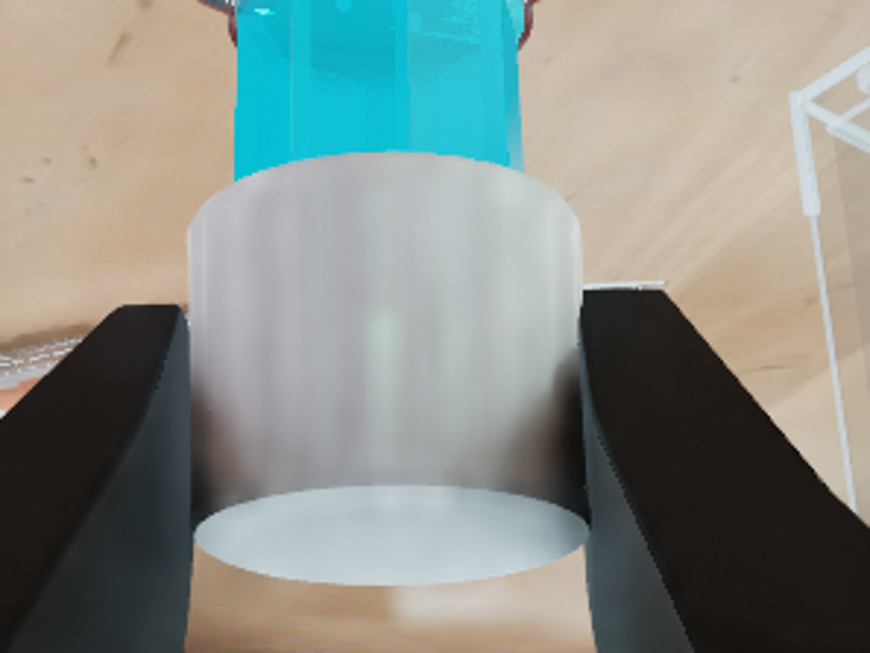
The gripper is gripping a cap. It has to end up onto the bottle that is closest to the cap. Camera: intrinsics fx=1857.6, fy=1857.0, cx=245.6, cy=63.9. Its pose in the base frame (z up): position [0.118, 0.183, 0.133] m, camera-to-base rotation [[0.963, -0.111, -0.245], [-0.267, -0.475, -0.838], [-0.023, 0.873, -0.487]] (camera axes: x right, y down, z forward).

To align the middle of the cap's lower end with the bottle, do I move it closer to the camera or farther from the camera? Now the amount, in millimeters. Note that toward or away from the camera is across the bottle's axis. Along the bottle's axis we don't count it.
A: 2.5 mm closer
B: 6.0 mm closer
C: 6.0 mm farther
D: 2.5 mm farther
D
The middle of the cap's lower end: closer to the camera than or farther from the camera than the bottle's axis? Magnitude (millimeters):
closer, 2.5 mm
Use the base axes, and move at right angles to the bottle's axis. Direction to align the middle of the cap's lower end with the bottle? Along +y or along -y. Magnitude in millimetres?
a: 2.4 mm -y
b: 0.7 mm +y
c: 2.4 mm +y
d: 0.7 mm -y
a
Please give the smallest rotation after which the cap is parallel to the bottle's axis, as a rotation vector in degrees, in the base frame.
[-1, -1, 0]
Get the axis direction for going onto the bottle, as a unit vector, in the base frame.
[0.00, 0.00, -1.00]
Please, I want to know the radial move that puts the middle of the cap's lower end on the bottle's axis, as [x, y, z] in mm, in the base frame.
[-0.6, -2.4, 0.0]
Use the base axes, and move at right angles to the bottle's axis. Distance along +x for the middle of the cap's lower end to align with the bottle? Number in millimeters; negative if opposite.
-0.6
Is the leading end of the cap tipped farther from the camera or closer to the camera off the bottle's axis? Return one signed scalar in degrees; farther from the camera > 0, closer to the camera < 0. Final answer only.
-1
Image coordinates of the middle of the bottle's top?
(379, 214)
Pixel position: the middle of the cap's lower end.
(381, 233)
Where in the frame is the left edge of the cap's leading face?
(187, 237)
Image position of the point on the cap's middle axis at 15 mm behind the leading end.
(389, 484)
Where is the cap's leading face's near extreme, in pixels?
(380, 149)
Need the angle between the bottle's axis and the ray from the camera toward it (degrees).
65 deg
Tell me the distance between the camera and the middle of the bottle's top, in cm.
11.4 cm
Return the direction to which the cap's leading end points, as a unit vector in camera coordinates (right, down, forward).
[0.01, -0.88, 0.47]
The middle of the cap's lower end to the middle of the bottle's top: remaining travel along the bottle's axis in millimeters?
2.4 mm
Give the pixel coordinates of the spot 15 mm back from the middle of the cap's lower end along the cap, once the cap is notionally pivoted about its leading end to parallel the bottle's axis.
(385, 482)
